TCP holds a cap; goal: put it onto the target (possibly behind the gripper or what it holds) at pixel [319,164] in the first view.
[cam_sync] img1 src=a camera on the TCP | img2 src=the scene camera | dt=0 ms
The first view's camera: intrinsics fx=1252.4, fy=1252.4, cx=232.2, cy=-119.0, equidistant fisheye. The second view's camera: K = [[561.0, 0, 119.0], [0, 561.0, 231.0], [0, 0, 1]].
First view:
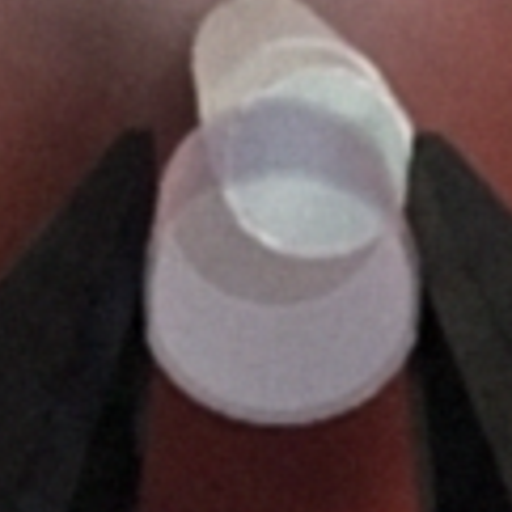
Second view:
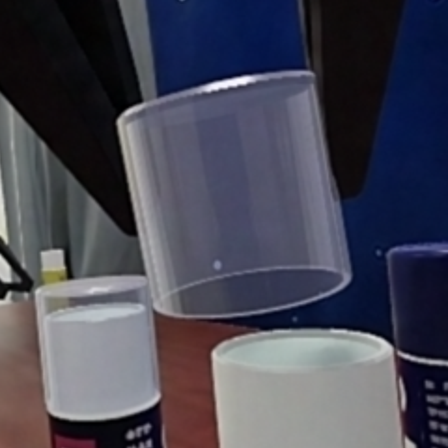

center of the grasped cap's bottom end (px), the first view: [278, 208]
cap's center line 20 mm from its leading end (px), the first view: [281, 284]
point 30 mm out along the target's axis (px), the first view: [360, 238]
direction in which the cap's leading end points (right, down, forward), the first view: [0.02, -0.10, 1.00]
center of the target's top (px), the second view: [298, 346]
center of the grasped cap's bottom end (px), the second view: [248, 289]
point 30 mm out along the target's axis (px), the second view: [276, 118]
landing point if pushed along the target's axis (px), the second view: [254, 352]
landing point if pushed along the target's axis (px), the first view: [271, 190]

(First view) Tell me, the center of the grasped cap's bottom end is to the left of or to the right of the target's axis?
left

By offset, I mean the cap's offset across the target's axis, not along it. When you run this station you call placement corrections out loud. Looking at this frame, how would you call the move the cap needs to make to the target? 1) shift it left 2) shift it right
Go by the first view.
2

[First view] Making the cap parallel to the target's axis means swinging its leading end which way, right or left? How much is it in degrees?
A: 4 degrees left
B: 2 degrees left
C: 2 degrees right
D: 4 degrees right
A

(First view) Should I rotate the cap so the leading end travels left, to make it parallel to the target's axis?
yes

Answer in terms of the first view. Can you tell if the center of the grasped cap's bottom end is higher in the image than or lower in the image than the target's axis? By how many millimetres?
lower, 3 mm

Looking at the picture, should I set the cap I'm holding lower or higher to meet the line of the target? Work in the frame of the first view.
higher

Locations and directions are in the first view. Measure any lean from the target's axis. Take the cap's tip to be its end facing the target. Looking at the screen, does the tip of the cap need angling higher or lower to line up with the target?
Lower
